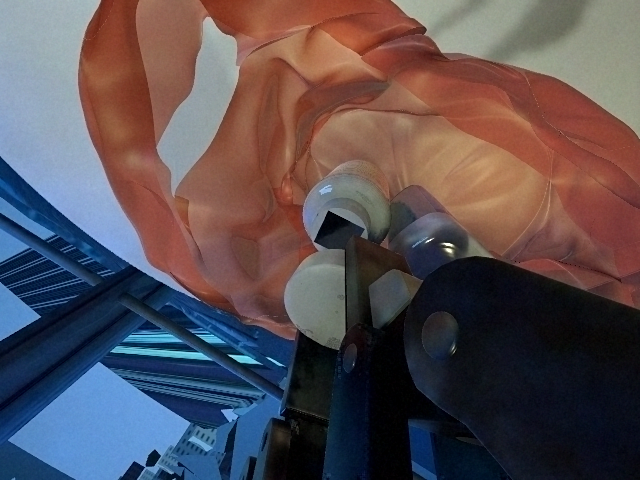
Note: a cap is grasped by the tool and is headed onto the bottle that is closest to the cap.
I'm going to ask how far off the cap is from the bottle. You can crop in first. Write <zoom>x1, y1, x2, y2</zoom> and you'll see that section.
<zoom>220, 150, 430, 360</zoom>
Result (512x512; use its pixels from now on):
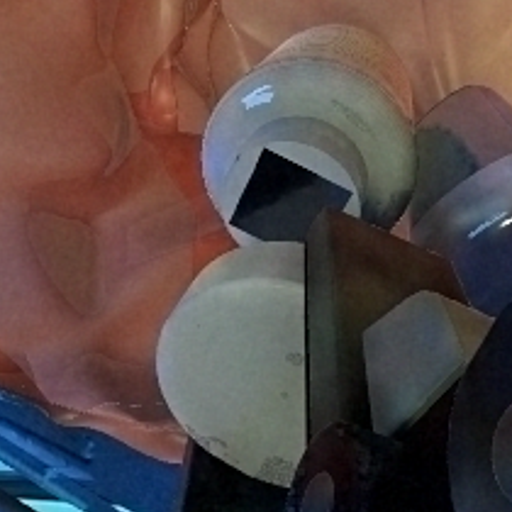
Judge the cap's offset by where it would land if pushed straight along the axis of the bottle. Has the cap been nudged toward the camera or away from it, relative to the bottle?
Away from it
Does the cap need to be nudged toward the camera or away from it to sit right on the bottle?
Toward it
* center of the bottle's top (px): (287, 208)
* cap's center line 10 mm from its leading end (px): (279, 390)
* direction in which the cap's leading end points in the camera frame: [0.28, -0.42, 0.86]
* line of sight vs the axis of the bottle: 28.1 deg
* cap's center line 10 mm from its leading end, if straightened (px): (281, 392)
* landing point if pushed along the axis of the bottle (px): (320, 242)
